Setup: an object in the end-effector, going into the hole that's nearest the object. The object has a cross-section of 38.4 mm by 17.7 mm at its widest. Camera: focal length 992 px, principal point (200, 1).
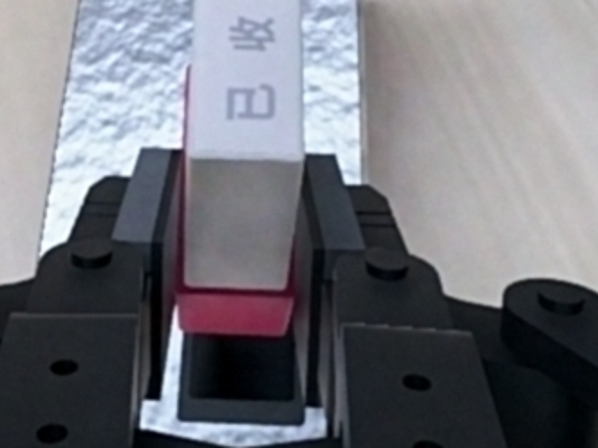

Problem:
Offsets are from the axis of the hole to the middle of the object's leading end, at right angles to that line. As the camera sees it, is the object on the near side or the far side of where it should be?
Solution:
the far side
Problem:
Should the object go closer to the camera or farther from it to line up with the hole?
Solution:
Closer
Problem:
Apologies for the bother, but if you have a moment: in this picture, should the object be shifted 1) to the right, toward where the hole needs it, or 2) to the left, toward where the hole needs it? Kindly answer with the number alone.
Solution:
2
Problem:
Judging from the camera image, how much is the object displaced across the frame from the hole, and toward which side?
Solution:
3 mm toward the right
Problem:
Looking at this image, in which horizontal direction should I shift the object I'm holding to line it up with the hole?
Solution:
To the left.
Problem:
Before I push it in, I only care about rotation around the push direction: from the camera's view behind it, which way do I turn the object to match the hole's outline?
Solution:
Clockwise
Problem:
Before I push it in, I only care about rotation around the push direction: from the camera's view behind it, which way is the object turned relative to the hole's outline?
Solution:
Counterclockwise
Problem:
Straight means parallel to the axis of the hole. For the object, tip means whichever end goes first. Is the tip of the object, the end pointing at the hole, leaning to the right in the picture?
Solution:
No
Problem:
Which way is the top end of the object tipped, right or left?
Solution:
It's tipped right.
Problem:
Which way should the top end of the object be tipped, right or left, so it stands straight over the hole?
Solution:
It should be tipped left.
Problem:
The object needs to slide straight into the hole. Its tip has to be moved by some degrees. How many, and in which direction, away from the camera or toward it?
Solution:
5 degrees, toward the camera.
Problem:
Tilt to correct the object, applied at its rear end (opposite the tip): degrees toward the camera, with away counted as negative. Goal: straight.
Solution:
-5°
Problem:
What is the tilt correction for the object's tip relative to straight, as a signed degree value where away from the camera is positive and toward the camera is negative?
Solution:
-5°
